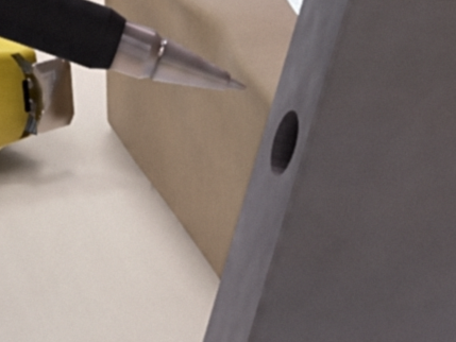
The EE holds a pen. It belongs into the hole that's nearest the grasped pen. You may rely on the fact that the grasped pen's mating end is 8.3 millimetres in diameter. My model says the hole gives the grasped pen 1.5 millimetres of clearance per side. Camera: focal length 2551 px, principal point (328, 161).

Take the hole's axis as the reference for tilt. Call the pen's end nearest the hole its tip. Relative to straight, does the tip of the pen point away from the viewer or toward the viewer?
toward
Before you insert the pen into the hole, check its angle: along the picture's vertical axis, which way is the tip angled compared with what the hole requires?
Down
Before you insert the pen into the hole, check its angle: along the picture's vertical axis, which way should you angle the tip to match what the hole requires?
Up
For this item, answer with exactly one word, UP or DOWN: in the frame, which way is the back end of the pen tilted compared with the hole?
UP
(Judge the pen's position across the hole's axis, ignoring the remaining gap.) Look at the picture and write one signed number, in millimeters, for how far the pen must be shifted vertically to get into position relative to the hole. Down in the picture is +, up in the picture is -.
+7 mm
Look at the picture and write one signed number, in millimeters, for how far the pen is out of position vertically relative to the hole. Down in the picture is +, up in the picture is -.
-7 mm
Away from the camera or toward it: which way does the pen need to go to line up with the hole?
away
